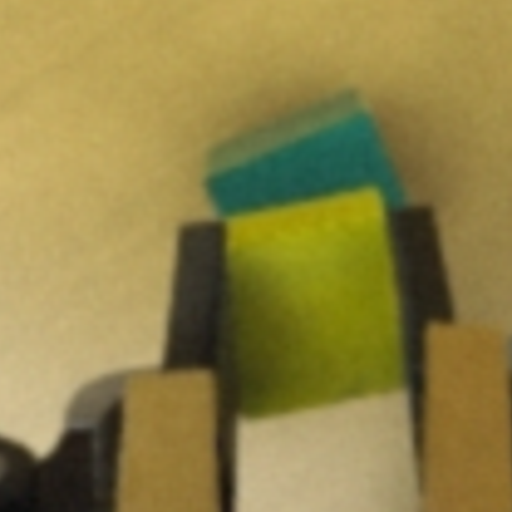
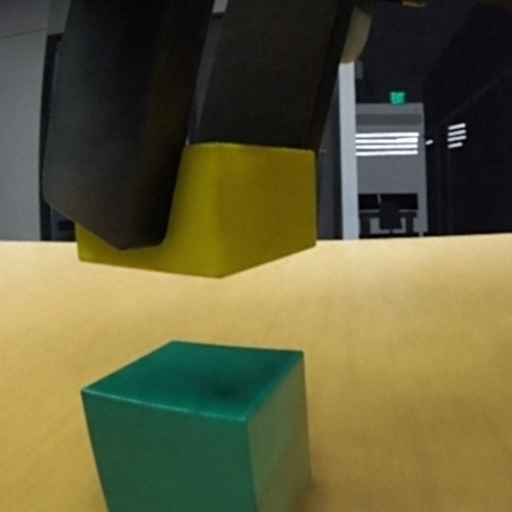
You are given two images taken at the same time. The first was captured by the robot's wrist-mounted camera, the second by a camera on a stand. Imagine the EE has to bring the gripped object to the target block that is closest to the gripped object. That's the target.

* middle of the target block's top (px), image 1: (317, 222)
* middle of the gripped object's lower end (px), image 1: (311, 285)
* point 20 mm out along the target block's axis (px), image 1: (324, 255)
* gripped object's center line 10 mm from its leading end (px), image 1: (312, 307)
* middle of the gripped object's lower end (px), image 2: (200, 255)
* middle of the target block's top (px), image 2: (199, 370)
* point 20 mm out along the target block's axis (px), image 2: (189, 247)
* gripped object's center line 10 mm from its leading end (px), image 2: (197, 186)
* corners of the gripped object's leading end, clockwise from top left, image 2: (76, 262), (187, 240), (318, 247), (221, 280)
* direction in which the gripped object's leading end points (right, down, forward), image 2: [0.02, 1.00, 0.03]
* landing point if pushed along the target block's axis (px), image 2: (210, 380)
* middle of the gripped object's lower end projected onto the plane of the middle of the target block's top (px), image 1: (305, 251)
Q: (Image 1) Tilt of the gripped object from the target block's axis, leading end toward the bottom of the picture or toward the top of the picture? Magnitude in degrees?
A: up, 1 degree
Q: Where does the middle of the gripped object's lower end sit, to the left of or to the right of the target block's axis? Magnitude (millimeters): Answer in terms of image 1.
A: left, 1.9 mm
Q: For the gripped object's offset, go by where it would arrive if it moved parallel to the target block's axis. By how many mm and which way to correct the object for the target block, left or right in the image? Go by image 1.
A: 1.9 mm right
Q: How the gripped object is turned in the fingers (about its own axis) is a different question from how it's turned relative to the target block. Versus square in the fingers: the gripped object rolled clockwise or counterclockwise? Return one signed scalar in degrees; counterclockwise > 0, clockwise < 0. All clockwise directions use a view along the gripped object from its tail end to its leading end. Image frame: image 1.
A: 6
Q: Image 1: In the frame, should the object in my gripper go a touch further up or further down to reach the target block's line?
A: up
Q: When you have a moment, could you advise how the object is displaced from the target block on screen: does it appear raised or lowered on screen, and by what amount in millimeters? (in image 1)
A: Lowered, 4.9 mm
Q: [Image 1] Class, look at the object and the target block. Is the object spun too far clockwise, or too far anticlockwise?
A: clockwise
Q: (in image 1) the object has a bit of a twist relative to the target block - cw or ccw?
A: cw
